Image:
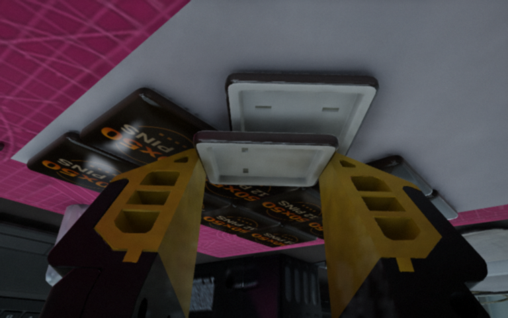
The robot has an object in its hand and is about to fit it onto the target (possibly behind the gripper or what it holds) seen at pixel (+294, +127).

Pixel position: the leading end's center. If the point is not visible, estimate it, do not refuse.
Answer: (263, 154)

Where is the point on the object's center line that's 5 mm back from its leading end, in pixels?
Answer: (263, 165)

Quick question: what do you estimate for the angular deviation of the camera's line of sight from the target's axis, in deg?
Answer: 56.3

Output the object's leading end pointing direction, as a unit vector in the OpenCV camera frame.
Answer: [0.02, -0.93, 0.36]

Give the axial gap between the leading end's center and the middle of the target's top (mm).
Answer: 4.6

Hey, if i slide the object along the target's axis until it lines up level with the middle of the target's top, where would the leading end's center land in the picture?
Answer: (263, 144)

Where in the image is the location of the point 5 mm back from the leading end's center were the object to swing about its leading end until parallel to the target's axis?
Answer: (263, 164)

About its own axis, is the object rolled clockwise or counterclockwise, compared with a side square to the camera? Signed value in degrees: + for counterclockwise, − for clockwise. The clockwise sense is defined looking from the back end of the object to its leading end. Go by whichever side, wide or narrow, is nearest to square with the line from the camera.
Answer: -1.9

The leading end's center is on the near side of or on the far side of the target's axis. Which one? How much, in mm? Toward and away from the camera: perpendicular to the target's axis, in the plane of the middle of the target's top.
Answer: 12.3 mm to the far side

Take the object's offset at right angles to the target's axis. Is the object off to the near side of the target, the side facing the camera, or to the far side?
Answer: far

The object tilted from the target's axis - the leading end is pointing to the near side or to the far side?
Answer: Near side

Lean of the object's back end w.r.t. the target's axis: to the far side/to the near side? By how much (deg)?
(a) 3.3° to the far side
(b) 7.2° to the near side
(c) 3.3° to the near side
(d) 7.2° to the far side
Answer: d
